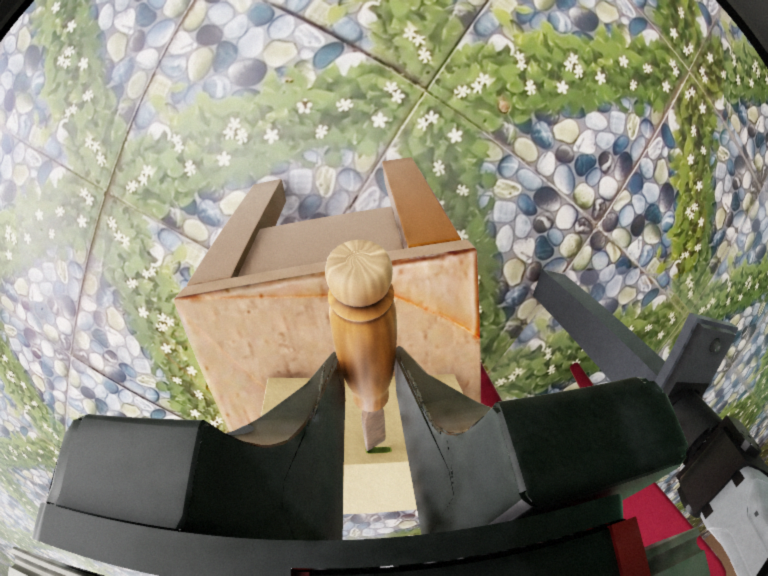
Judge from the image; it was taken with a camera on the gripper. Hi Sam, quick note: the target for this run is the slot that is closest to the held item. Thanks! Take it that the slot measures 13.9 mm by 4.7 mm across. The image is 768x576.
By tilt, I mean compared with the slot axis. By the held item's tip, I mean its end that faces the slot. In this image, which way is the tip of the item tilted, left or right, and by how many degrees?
Right, 3 degrees
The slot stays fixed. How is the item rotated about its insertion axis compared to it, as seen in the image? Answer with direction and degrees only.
counterclockwise 27 degrees
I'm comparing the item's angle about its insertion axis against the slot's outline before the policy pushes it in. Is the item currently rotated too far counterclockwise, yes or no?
Yes.
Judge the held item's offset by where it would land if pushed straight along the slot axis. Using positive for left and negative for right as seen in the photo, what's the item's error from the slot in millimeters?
+1.8 mm
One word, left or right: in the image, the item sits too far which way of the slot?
left
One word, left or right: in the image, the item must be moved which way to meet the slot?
right
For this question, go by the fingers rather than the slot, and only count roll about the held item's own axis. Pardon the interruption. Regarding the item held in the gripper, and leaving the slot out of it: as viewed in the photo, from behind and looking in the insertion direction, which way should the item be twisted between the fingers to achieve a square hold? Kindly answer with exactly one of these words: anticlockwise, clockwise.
clockwise
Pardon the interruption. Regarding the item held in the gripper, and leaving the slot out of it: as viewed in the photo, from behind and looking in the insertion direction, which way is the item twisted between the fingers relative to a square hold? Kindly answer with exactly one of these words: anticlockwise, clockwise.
anticlockwise
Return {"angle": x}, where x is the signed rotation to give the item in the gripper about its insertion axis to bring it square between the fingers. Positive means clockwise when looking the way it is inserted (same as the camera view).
{"angle": 29}
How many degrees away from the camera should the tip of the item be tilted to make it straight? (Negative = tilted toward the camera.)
-26°
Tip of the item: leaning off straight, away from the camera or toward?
Away
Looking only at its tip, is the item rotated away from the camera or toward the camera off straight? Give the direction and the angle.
Away from the camera, 26°
